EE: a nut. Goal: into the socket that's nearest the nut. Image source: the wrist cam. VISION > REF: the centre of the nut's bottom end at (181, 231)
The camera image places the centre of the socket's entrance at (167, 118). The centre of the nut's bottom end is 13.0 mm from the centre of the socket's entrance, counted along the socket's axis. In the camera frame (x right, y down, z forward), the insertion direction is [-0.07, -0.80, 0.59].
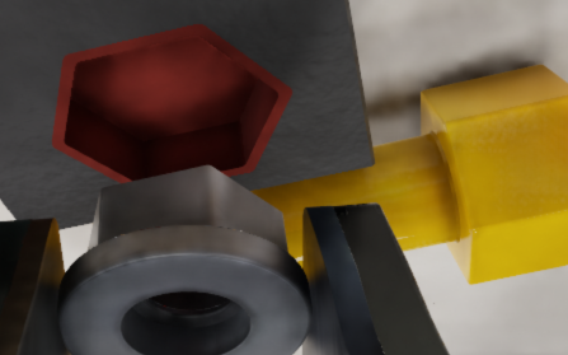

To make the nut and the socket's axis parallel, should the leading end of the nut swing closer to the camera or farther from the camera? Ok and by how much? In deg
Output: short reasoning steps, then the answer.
If it were straight, the nut would be seen about 56° from end-on
It's seen about 51° from end-on
Its rear end leans 56 - 51 = 5° closer to the camera, so its leading end points farther from the camera
So: 5° closer
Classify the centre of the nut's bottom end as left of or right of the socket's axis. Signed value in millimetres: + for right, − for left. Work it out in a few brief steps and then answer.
Leading end at (181, 231), socket at (167, 118)
Gap along the axis ≈ 13.0 mm
Pushed straight in, it lands at (176, 134)
Its miss has a component of 7.6 px right
Scale that way ≈ 9.06 px/mm
Offset = 7.6 / 9.06 = 0.8 mm
So: 0.8
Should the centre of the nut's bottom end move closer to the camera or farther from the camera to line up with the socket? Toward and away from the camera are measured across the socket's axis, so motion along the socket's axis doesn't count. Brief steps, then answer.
Leading end at (181, 231), socket at (167, 118)
Gap along the axis ≈ 13.0 mm
Pushed straight in, it lands at (176, 134)
Its miss has a component of 16.5 px farther from the camera
Scale that way ≈ 5.91 px/mm
Offset = 16.5 / 5.91 = 2.8 mm
So: closer
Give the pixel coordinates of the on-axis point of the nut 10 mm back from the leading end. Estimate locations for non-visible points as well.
(184, 313)
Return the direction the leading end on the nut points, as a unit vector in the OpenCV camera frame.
[-0.06, -0.75, 0.66]
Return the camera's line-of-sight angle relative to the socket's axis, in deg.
49
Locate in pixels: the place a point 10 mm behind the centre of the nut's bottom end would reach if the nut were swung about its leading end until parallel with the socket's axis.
(186, 317)
